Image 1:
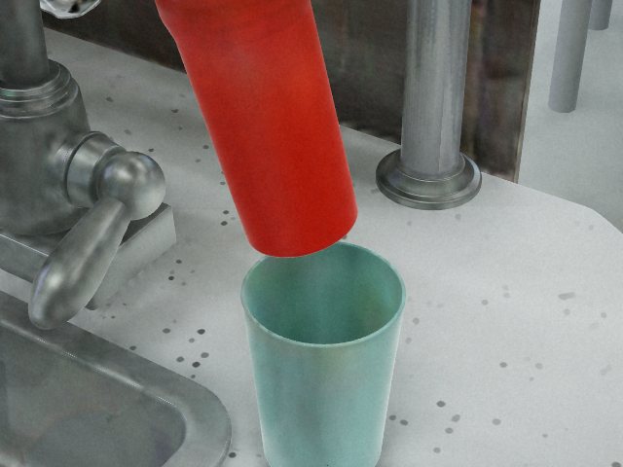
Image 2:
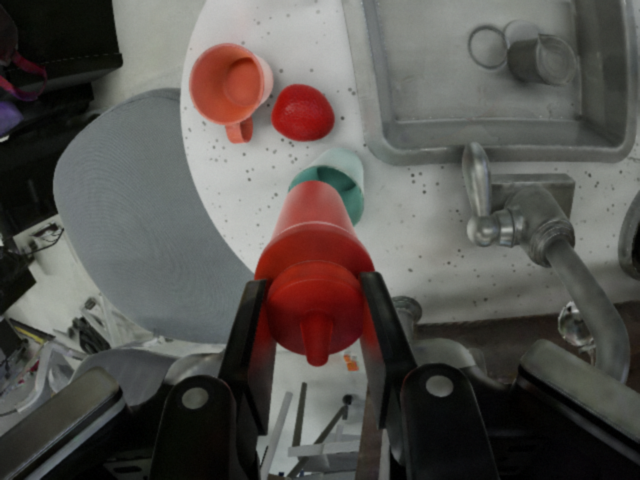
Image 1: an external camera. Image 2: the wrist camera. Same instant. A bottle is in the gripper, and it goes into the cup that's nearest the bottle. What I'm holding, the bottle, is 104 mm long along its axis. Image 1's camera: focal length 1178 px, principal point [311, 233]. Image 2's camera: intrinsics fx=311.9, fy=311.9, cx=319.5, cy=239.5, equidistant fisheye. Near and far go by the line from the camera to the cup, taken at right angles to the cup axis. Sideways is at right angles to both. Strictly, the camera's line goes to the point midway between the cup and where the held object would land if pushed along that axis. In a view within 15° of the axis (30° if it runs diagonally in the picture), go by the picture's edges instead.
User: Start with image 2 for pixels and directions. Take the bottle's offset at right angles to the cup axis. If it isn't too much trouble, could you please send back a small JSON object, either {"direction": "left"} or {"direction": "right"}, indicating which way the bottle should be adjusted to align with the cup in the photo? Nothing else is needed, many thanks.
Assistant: {"direction": "right"}
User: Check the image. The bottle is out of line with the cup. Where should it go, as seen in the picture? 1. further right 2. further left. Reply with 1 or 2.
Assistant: 1
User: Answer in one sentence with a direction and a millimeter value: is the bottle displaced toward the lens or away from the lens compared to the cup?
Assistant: It is displaced 8 mm toward the lens.
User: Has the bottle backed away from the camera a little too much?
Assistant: No
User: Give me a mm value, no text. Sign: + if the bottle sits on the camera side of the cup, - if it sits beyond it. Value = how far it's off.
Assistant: 8
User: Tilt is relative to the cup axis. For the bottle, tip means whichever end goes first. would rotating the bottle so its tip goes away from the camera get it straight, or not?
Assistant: no
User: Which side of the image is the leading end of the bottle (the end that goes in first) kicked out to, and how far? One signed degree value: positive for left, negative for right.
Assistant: 9°
